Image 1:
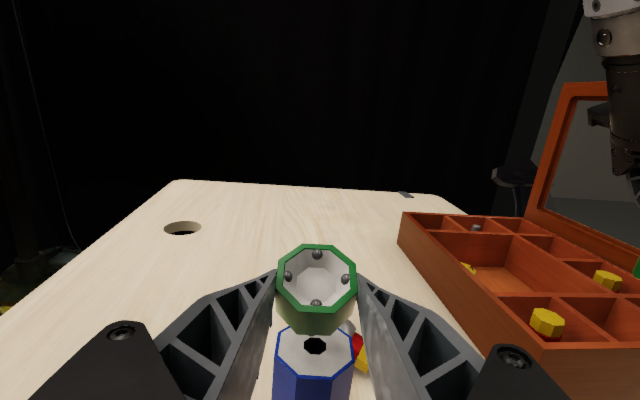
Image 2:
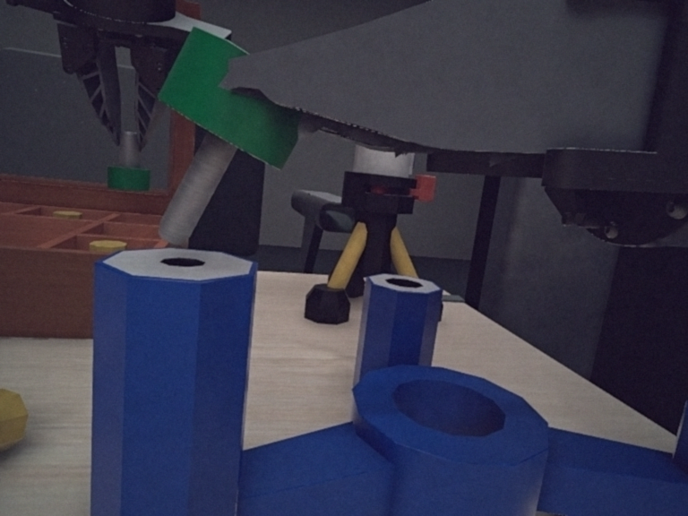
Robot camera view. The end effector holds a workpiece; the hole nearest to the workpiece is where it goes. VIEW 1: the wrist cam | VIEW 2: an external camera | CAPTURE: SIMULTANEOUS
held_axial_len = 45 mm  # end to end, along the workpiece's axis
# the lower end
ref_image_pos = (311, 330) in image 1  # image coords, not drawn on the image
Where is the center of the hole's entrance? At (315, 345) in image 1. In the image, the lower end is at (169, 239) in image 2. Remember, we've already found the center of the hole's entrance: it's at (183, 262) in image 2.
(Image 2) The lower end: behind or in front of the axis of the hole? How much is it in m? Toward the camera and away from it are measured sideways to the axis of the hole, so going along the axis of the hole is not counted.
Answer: In front, 0.002 m
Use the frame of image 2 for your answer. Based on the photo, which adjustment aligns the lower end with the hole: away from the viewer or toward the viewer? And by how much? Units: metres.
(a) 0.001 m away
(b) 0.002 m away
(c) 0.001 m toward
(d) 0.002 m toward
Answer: b
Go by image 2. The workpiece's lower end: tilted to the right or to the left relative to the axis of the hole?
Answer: Left
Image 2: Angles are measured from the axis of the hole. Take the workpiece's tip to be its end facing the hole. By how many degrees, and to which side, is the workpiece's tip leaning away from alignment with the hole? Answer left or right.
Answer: 23 degrees, left
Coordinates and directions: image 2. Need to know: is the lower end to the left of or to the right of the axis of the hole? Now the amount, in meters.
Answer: Left, 0.003 m
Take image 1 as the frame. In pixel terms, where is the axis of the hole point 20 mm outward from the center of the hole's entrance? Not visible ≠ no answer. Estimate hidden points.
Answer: (319, 309)
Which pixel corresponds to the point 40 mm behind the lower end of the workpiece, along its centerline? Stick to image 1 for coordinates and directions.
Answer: (316, 282)
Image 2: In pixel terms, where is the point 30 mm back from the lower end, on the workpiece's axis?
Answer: (228, 129)
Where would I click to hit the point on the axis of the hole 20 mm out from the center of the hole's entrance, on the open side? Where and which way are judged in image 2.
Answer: (187, 181)
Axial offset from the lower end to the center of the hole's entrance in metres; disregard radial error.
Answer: 0.006 m
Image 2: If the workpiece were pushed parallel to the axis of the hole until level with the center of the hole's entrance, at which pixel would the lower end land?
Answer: (168, 263)
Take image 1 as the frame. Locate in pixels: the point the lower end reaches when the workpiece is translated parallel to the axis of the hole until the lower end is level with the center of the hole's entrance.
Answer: (310, 340)
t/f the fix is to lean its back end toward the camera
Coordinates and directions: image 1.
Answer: false
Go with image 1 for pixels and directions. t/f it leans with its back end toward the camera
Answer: true
